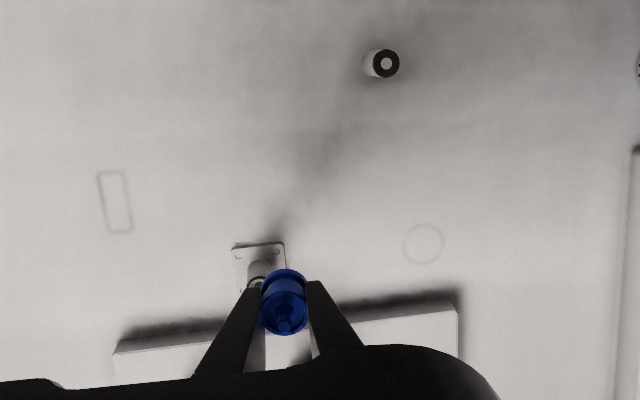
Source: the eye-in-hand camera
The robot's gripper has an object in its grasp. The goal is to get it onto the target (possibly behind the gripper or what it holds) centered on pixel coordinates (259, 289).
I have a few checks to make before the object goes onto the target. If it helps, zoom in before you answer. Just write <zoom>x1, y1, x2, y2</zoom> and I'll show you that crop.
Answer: <zoom>210, 220, 350, 360</zoom>
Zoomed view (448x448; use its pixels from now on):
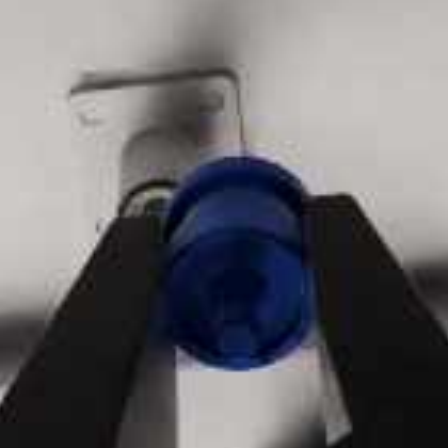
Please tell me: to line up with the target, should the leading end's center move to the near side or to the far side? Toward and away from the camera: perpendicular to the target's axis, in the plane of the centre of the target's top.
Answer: far side
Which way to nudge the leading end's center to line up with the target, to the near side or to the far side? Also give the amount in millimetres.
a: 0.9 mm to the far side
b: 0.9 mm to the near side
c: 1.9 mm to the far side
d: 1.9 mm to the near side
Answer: c
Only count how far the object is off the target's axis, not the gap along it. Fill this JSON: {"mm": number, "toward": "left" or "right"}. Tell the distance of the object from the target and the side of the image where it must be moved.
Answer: {"mm": 7.6, "toward": "left"}
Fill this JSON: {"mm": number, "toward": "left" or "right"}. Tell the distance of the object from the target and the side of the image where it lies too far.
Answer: {"mm": 7.6, "toward": "right"}
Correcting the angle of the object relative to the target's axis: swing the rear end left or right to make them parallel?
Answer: right
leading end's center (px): (240, 227)
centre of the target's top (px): (159, 222)
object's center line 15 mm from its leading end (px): (238, 301)
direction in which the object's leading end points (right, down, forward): [-0.05, -0.25, 0.97]
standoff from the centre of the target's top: 6.5 mm
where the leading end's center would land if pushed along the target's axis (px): (237, 198)
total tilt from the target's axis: 3°
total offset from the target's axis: 7.8 mm
